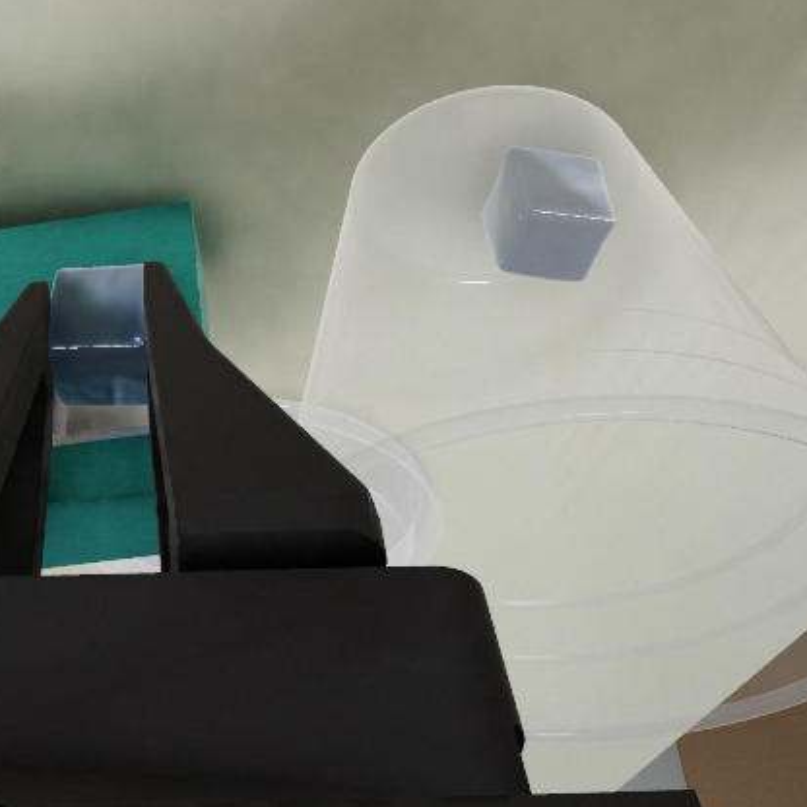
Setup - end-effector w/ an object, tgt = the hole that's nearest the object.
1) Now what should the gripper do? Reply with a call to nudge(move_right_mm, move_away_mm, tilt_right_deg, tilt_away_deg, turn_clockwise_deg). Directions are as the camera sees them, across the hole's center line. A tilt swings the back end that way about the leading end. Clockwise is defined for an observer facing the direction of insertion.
nudge(-2.1, 2.0, 1, 5, -8)

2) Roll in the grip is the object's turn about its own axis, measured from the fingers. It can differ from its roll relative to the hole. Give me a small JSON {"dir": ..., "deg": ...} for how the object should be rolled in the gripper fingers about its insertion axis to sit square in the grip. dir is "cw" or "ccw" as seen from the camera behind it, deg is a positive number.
{"dir": "ccw", "deg": 6}

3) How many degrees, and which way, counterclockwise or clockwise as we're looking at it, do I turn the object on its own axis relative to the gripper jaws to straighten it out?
6 degrees counterclockwise
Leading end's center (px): x=116, y=365
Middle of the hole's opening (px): x=109, y=381
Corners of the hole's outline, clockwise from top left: x=52, y=345, x=165, y=329, x=171, y=421, x=50, y=437
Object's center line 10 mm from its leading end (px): x=106, y=332
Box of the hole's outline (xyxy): [50, 329, 171, 437]
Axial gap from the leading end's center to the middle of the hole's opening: 6.2 mm
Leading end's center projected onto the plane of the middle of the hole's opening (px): x=123, y=386
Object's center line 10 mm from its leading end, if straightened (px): x=105, y=328
